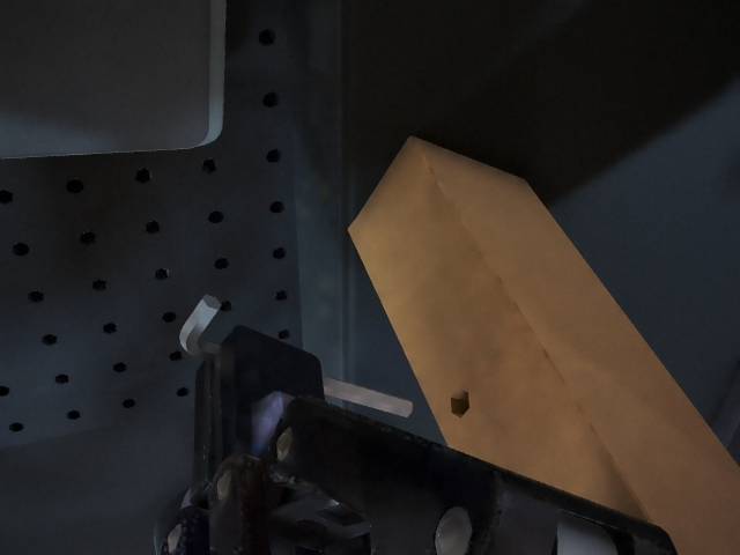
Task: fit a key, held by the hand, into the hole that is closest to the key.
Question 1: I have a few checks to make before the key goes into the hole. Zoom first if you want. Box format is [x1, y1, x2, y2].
[280, 290, 520, 530]
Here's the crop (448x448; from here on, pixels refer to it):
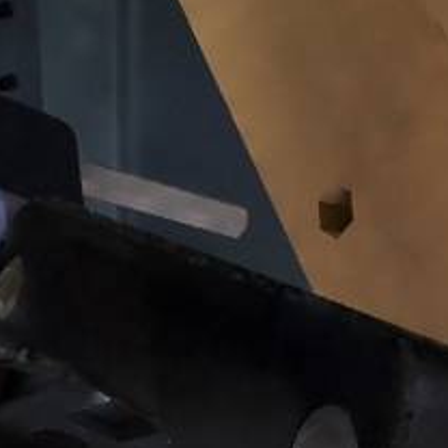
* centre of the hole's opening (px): (335, 210)
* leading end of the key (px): (237, 221)
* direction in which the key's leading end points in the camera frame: [0.78, 0.31, 0.54]
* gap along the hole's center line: 15.4 mm
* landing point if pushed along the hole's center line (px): (327, 236)
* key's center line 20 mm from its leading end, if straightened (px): (109, 200)

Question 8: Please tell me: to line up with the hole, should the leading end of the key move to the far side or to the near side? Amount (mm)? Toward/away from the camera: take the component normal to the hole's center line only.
near side, 0.7 mm

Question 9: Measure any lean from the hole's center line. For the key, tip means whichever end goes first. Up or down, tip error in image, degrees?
Down 6°

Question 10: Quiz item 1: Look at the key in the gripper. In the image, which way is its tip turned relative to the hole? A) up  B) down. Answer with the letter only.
B

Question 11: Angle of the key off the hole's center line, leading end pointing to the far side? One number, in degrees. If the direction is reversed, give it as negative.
1
